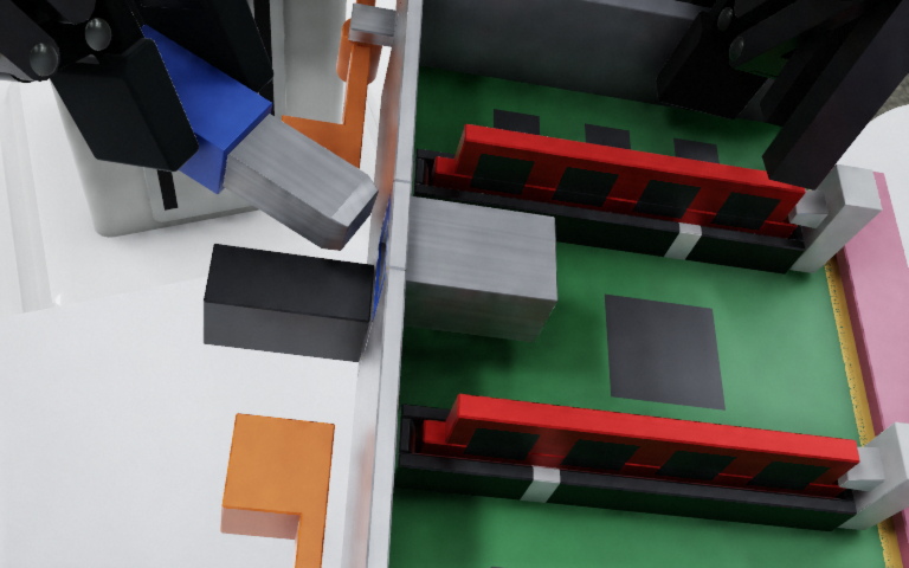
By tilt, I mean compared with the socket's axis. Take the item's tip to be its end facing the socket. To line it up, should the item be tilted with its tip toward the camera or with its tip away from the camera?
Tilt it 13.6° with its tip away from the camera.
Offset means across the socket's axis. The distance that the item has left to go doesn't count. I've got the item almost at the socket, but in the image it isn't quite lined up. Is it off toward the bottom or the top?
top
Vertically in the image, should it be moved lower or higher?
Lower
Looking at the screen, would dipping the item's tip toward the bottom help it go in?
No
